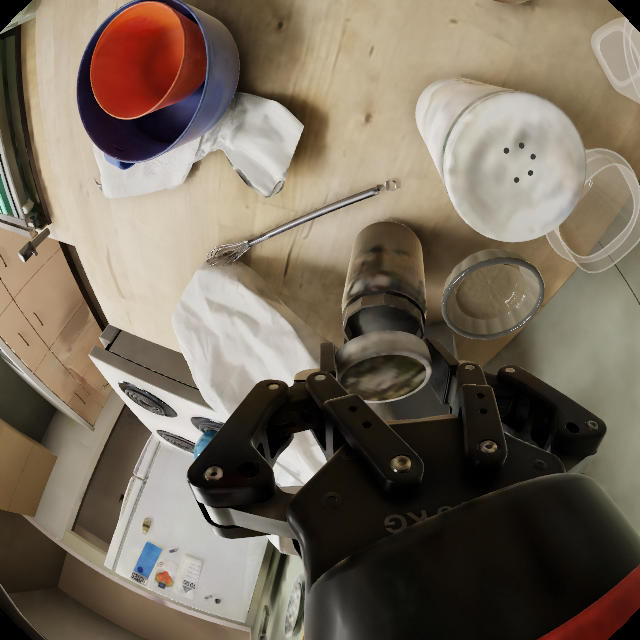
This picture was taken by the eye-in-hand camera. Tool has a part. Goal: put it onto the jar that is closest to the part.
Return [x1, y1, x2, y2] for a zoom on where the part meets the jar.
[300, 220, 480, 400]
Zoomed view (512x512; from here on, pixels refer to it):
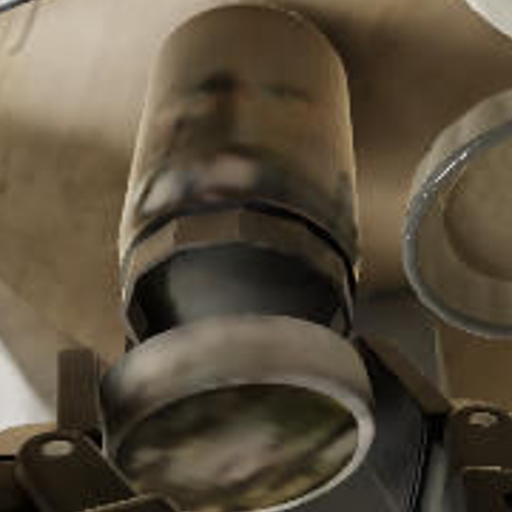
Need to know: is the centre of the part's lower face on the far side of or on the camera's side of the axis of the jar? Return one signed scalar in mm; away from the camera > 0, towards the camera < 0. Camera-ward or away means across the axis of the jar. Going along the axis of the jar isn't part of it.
1.9
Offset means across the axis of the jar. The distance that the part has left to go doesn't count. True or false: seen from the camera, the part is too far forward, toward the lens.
False
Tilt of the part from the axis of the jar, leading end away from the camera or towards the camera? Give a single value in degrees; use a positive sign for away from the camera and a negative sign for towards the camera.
0
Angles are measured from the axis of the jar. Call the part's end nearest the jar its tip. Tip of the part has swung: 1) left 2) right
1
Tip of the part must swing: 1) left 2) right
2
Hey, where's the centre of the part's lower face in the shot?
(230, 404)
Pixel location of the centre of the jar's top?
(235, 321)
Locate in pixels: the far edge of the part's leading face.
(223, 475)
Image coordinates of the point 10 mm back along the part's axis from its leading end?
(236, 447)
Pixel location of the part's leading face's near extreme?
(238, 311)
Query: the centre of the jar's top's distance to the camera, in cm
17.5 cm
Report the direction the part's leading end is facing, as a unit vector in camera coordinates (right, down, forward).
[0.01, -0.73, 0.68]
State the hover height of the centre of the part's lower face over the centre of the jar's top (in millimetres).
19.4 mm
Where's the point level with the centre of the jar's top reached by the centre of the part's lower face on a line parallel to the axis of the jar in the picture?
(237, 327)
